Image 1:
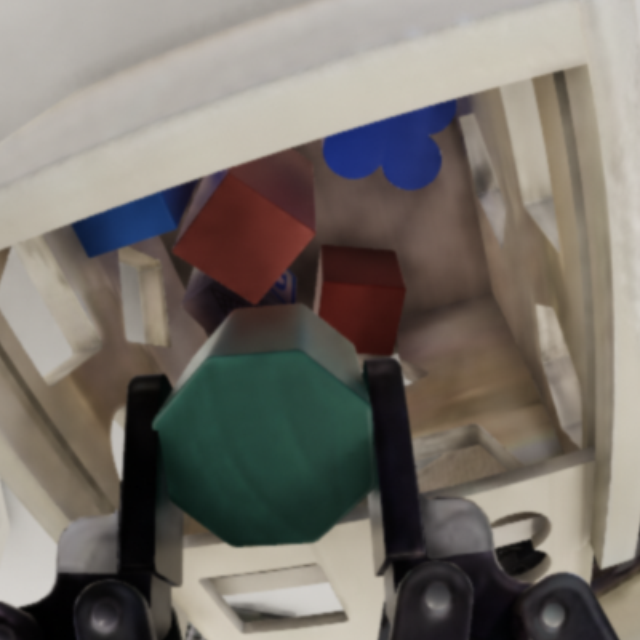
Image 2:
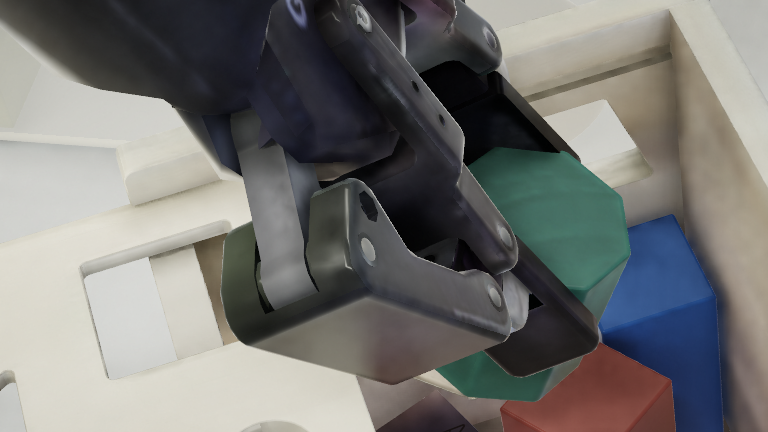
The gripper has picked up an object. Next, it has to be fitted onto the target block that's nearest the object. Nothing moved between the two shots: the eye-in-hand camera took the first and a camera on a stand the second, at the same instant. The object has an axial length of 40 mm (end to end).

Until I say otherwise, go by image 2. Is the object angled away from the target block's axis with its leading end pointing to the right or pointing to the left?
left
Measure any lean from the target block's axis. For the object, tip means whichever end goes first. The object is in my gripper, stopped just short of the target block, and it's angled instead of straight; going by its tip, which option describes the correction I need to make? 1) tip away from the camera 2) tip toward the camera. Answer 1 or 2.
2
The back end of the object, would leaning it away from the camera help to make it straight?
Yes
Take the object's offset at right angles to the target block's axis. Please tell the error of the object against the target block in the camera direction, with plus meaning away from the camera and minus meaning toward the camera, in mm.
-8.6 mm
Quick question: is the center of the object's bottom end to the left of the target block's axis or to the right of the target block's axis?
left
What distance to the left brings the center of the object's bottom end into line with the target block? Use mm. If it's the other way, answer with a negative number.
-18.6
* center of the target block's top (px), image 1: (242, 243)
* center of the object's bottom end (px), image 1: (275, 384)
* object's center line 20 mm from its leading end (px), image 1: (270, 416)
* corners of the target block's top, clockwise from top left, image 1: (227, 172), (318, 233), (255, 307), (169, 253)
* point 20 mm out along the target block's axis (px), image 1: (234, 279)
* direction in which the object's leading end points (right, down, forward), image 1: [0.10, -0.16, 0.98]
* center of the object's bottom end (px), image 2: (492, 329)
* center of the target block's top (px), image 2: (585, 393)
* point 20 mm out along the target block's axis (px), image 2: (578, 340)
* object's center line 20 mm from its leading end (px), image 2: (516, 273)
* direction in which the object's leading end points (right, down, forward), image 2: [-0.21, 0.64, 0.74]
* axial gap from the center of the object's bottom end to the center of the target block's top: 39.1 mm
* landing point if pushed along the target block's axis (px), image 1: (282, 297)
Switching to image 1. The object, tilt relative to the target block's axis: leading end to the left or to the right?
right
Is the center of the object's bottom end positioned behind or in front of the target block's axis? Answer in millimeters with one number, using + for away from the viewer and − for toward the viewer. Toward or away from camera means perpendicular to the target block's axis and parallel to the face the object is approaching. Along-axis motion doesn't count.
15.8
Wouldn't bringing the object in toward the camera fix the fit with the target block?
Yes
